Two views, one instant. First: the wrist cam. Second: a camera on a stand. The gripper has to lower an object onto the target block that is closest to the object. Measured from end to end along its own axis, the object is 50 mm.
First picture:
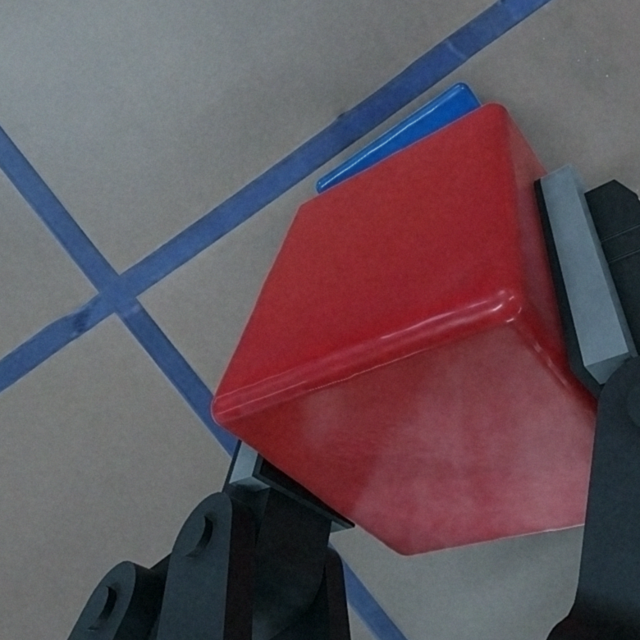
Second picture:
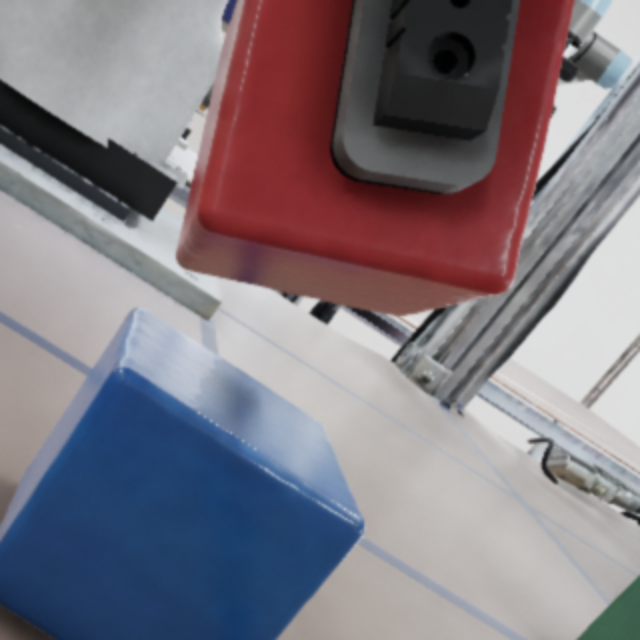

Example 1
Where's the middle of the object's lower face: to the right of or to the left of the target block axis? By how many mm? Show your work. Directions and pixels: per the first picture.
Leading end at (453, 235), target block at (439, 211)
Gap along the axis ≈ 26.0 mm
Pushed straight on, it lands at (448, 212)
Its miss has a component of 9.1 px right
Scale that way ≈ 3.79 px/mm
Offset = 9.1 / 3.79 = 2.4 mm
Answer: 2.4 mm right

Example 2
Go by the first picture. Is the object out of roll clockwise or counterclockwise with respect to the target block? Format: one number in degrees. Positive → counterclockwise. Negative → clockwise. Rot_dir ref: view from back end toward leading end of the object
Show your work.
Across its leading end, its midline runs from (364, 274) to (558, 188)
Matched to the target block, that would run from (367, 277) to (555, 185)
So it's rolled about 2° clockwise
Answer: -2

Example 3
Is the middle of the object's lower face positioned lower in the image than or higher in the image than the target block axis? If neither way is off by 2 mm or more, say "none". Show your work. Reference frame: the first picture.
Leading end at (453, 235), target block at (439, 211)
Gap along the axis ≈ 26.0 mm
Pushed straight on, it lands at (448, 212)
Its miss has a component of 0.3 px toward the bottom of the picture
Scale that way ≈ 3.72 px/mm
Offset = 0.3 / 3.72 = 0.1 mm
Answer: none

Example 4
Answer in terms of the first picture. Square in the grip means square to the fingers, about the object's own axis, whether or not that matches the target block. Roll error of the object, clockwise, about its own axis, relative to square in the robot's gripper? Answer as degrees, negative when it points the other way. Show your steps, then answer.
Across its leading end, its midline runs from (364, 274) to (558, 188)
Square in the fingers, that would run from (366, 276) to (556, 186)
So it's rolled about 2° clockwise
Answer: +2

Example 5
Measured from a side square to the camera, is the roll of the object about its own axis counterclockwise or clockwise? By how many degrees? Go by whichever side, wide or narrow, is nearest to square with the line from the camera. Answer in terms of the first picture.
34 degrees counterclockwise

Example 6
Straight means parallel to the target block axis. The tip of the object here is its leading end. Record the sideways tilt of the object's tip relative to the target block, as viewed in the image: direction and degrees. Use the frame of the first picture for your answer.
Right, 4°

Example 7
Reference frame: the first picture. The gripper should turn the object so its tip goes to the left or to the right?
So the tip goes to the left.

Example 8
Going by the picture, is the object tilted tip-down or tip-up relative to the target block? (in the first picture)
tip-up
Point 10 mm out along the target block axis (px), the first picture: (440, 219)
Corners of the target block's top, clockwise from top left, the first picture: (311, 188), (463, 80), (568, 235), (417, 334)
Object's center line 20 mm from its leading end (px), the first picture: (450, 305)
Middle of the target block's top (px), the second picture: (238, 397)
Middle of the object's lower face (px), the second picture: (316, 281)
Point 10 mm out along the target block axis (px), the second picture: (269, 355)
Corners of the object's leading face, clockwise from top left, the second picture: (196, 226), (514, 297), (404, 321), (173, 269)
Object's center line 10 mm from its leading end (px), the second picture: (328, 226)
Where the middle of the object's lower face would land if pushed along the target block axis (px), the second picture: (233, 396)

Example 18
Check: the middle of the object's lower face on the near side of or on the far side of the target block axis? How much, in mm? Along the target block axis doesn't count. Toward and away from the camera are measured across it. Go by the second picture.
2.2 mm to the near side

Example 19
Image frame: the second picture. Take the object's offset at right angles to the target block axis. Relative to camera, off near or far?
Near

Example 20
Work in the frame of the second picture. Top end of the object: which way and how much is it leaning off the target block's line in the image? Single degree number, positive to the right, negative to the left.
-23°

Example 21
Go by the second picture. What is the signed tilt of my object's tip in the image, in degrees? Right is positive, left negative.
23°
